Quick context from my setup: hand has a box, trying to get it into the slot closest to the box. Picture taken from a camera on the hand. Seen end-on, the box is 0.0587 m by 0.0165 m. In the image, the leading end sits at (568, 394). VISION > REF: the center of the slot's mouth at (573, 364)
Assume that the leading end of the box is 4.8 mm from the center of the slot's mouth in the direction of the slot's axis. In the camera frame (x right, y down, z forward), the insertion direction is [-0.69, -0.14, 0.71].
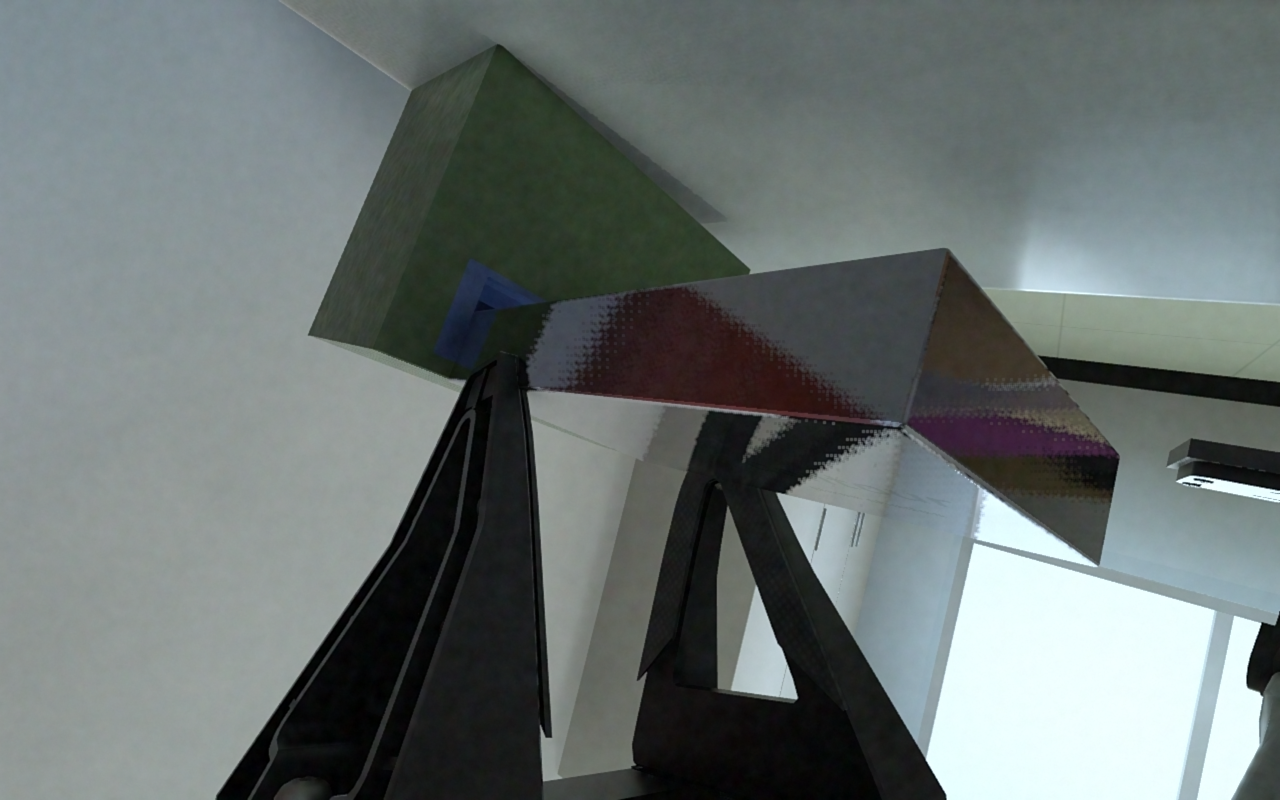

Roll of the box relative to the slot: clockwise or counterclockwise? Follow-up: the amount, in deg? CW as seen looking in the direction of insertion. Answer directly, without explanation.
clockwise, 2°
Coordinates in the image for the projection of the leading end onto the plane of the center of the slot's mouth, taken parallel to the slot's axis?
(557, 391)
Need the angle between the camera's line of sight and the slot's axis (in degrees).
38°
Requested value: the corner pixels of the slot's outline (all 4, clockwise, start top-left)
(487, 275), (660, 372), (639, 433), (457, 354)
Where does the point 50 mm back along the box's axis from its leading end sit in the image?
(713, 410)
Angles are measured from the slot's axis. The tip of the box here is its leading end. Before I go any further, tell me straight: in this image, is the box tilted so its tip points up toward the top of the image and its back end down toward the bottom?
No
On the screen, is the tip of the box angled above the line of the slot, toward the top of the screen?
No
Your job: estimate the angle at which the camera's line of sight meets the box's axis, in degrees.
31°
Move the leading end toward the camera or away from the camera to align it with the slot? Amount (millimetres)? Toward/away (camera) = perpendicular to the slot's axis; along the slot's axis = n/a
away, 3.5 mm
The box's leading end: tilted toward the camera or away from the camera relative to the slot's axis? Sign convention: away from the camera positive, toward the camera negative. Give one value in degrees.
7
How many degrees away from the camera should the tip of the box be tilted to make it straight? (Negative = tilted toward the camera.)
-7°
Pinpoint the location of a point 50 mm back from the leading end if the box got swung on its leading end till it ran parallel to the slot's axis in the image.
(731, 430)
